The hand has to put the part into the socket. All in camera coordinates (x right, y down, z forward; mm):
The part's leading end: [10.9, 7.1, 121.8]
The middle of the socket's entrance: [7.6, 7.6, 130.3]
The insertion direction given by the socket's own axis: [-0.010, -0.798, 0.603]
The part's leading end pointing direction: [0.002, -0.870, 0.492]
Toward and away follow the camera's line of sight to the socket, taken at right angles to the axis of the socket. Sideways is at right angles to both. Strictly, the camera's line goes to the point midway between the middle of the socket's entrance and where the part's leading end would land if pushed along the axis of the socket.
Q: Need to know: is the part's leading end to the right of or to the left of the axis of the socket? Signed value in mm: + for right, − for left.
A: 4.0

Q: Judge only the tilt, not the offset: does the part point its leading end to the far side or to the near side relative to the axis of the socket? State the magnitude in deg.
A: Near side, 7.5 degrees

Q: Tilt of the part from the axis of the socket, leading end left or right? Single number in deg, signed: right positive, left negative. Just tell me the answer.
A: 1.4

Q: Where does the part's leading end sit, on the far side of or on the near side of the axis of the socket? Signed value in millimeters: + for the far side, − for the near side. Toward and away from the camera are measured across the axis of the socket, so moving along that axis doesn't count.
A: -6.8
